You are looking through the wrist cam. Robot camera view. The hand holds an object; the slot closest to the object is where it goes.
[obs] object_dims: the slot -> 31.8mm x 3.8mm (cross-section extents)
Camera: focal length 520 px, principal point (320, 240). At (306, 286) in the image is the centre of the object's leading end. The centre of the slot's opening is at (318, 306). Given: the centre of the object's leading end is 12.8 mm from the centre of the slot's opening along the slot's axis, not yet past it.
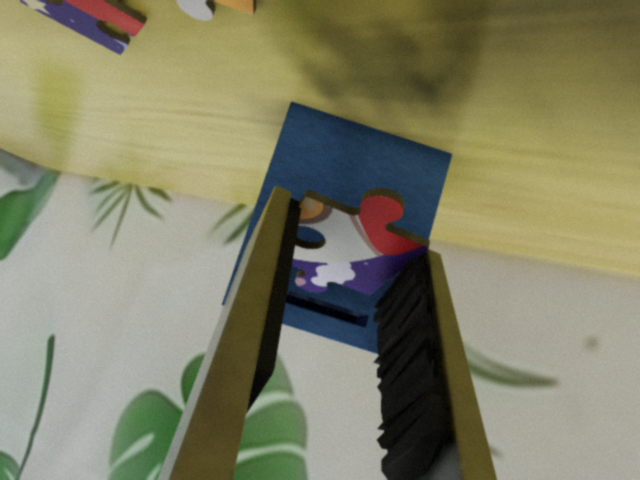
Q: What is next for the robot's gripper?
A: Swing the object's back end 17° to the left and 18° toward the bottom of the picture, pivoting on its leading end. Shift the object 0.42 cm to the right and 0.50 cm toward the bottom of the picture. Then push it straight in.
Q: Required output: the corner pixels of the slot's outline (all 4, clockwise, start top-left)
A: (270, 284), (369, 315), (365, 327), (266, 296)
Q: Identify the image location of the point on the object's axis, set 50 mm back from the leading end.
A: (390, 197)
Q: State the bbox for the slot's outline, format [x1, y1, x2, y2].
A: [266, 284, 369, 327]
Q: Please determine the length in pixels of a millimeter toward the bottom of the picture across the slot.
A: 3.3
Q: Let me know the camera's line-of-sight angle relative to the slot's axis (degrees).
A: 4°
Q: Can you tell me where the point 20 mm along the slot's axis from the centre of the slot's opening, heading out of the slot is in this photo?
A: (323, 304)
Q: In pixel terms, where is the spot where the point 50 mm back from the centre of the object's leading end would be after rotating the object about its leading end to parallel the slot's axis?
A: (319, 269)
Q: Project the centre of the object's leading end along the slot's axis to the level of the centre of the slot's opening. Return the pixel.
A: (304, 289)
